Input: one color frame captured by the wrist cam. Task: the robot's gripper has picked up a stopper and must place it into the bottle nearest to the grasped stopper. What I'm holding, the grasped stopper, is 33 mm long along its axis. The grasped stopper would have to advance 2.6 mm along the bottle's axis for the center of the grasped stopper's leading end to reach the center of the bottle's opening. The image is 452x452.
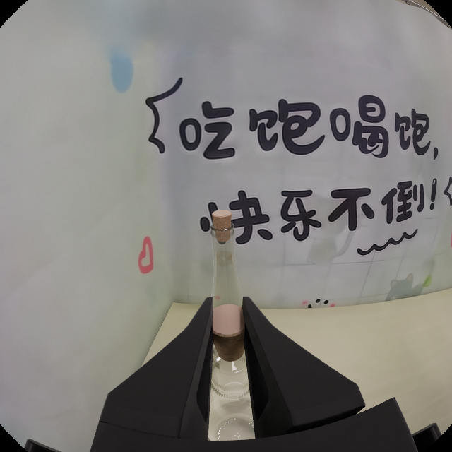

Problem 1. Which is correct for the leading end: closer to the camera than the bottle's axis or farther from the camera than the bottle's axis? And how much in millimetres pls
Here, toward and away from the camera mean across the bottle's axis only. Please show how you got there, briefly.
Leading end at (230,351), bottle at (232,369)
Gap along the axis ≈ 2.6 mm
Pushed straight in, it lands at (230,353)
Its miss has a component of 16.9 px farther from the camera
Scale that way ≈ 1.33 px/mm
Offset = 16.9 / 1.33 = 12.7 mm
Answer: Farther, 12.7 mm
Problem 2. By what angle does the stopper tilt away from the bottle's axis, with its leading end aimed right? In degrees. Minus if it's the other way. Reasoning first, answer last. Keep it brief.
Leading end at (230,351)
30 mm back along its center line: (228,322)
If it were straight, that would be at (228,322)
The difference has a component of 0.0 px right
At about 1.9 px/mm, that's 0.0 / 1.9 = 0.0 mm
Its rear end leans asin(0.0 / 30) = 0° that way
Answer: 0
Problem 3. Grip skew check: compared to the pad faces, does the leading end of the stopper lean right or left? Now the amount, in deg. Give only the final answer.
Right, 3°
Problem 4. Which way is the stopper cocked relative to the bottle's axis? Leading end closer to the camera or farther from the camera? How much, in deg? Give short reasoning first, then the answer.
If it were straight, the stopper would be seen about 32° from end-on
It's seen about 31° from end-on
Its rear end leans 32 - 31 = 1° closer to the camera, so its leading end points farther from the camera
Answer: Farther, 1°
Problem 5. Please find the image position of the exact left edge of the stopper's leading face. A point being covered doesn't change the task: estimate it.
(217,351)
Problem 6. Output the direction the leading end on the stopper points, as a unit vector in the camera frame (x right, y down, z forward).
[0.05, 0.91, 0.41]
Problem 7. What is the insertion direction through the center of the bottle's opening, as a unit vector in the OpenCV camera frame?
[0.05, 0.91, 0.40]
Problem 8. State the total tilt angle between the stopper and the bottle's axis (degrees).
1°
